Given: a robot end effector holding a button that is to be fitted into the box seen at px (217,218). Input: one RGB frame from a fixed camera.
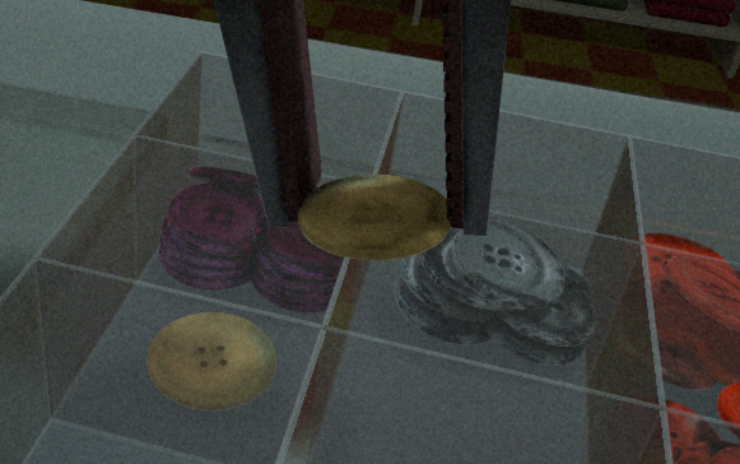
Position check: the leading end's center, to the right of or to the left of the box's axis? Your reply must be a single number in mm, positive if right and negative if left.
31.4
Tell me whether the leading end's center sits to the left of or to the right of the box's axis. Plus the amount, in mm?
31.4 mm right
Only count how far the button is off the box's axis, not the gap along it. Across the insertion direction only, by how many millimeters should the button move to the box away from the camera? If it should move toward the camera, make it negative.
+5.7 mm
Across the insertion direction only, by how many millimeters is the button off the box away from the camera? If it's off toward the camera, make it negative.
-5.7 mm
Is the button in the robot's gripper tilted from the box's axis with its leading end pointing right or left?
Right
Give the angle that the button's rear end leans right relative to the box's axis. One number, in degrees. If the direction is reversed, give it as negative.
-8
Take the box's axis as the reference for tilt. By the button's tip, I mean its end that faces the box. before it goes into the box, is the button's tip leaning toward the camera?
yes
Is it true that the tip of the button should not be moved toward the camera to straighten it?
Yes
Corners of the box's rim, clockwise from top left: [135, 136], [368, 186], [322, 324], [38, 257]
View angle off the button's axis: 60°
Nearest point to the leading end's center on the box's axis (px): [218, 188]
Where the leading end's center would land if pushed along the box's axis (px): [369, 252]
